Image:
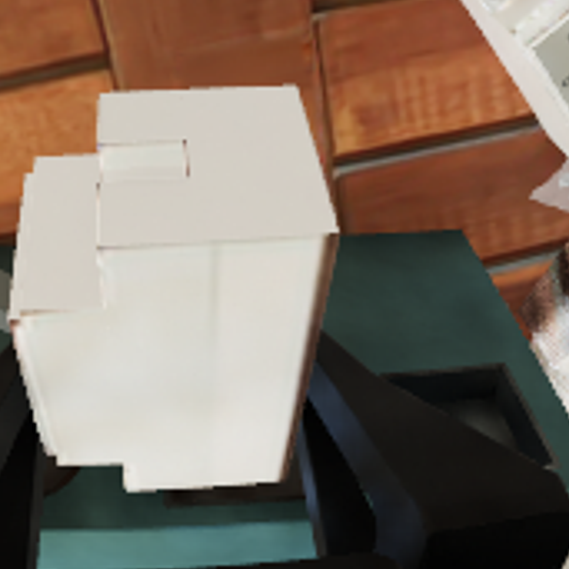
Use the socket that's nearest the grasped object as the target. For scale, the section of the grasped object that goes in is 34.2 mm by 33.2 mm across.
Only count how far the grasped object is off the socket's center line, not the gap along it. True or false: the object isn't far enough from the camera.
True

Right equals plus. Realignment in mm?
9.6 mm

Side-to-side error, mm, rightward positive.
-9.6 mm

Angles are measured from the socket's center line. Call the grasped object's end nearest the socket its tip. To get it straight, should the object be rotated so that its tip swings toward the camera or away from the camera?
Toward the camera

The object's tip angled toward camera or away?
away

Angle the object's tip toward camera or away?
toward
